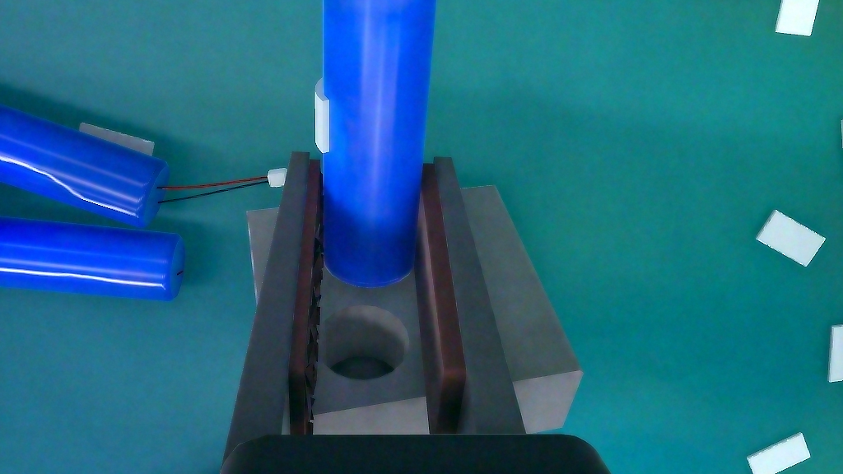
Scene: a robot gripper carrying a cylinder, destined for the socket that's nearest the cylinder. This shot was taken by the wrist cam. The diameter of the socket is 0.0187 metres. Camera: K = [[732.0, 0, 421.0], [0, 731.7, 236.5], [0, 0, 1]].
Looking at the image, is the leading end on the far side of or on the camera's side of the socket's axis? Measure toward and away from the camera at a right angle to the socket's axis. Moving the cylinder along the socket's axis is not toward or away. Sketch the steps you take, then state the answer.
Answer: Leading end at (369, 262), socket at (362, 340)
Gap along the axis ≈ 12.9 mm
Pushed straight in, it lands at (367, 304)
Its miss has a component of 36.3 px away from the camera
Scale that way ≈ 3.79 px/mm
Offset = 36.3 / 3.79 = 9.6 mm
Answer: far side

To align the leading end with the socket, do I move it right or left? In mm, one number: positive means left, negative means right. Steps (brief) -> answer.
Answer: Leading end at (369, 262), socket at (362, 340)
Gap along the axis ≈ 12.9 mm
Pushed straight in, it lands at (367, 304)
Its miss has a component of 3.9 px right
Scale that way ≈ 4.84 px/mm
Offset = 3.9 / 4.84 = 0.8 mm
Answer: 0.8

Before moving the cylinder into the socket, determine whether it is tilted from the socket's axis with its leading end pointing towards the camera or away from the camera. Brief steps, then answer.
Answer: If it were straight, the cylinder would be seen about 43° from end-on
It's seen about 53° from end-on
Its back end leans 53 - 43 = 10° away from the camera, so its leading end points towards the camera
Answer: towards

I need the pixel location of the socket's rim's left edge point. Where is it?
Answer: (315, 339)

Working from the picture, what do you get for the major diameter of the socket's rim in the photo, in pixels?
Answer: 93 px

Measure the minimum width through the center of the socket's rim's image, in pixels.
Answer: 74 px

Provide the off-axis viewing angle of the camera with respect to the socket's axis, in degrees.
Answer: 37°

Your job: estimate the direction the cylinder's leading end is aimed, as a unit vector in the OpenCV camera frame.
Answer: [-0.08, 0.82, 0.57]

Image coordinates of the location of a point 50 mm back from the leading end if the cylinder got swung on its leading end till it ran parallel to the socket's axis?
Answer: (376, 37)
